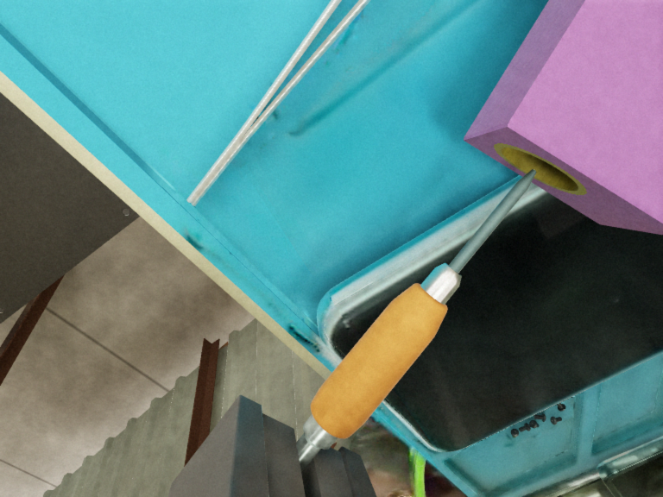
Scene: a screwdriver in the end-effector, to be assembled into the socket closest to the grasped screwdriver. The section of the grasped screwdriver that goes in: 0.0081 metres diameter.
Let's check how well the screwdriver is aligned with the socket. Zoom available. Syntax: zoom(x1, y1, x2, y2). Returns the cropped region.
zoom(370, 110, 610, 350)
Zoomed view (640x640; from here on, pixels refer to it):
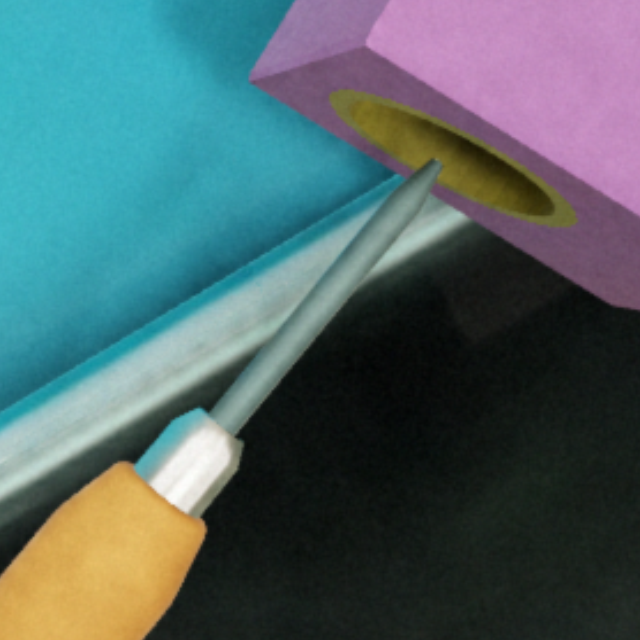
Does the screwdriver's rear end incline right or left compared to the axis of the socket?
Left
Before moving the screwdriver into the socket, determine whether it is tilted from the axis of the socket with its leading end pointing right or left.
Right
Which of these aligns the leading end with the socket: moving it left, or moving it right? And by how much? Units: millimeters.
0.4 mm right
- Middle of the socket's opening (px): [448, 159]
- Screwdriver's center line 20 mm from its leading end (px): [219, 427]
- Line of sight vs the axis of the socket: 78 degrees
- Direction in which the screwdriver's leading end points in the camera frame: [0.59, -0.78, -0.17]
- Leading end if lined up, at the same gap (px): [445, 163]
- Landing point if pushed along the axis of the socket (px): [442, 155]
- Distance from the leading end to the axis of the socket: 0.4 mm
